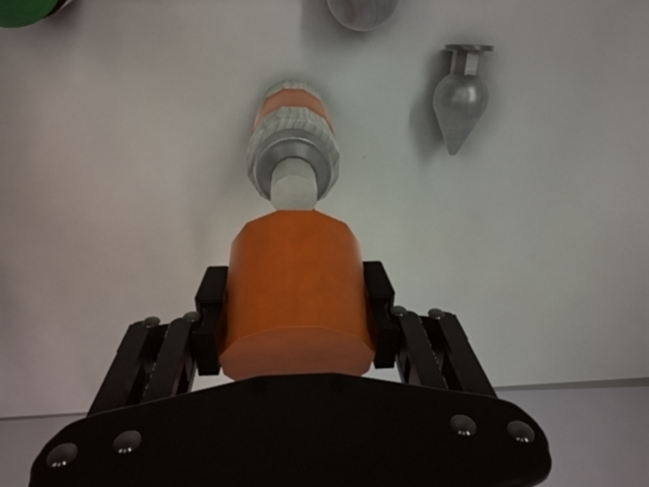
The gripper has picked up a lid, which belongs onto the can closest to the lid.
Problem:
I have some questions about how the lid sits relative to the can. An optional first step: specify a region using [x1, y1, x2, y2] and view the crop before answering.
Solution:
[170, 110, 480, 420]
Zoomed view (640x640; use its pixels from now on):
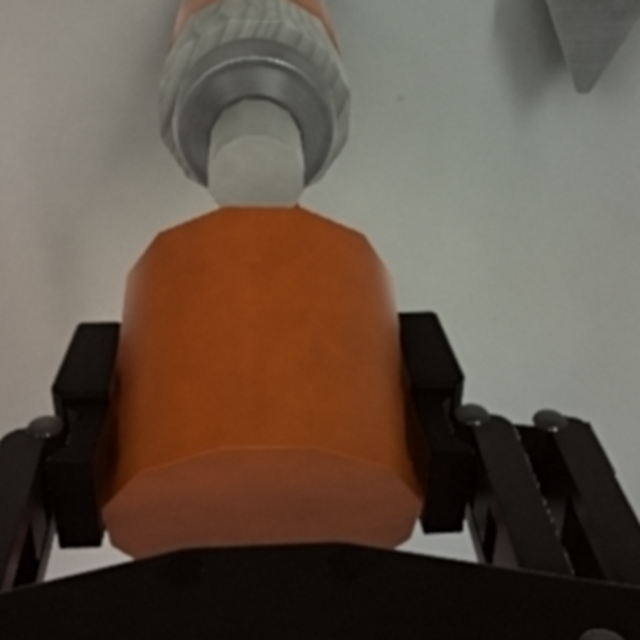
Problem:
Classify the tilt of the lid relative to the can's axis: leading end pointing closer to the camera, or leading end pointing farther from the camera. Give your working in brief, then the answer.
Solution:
If it were straight, the lid would be seen about 32° from end-on
It's seen about 51° from end-on
Its rear end leans 51 - 32 = 19° farther from the camera, so its leading end points closer to the camera
Answer: closer
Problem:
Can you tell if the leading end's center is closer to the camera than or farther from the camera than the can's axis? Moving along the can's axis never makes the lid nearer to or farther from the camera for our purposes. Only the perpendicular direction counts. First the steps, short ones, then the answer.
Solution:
Leading end at (260, 295), can at (256, 180)
Gap along the axis ≈ 30.2 mm
Pushed straight on, it lands at (258, 212)
Its miss has a component of 31.9 px farther from the camera
Scale that way ≈ 4.75 px/mm
Offset = 31.9 / 4.75 = 6.7 mm
Answer: farther
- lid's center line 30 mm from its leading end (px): (262, 460)
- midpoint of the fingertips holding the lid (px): (261, 375)
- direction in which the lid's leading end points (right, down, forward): [-0.05, -0.76, 0.64]
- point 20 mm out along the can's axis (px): (256, 230)
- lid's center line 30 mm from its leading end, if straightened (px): (262, 413)
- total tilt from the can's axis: 19°
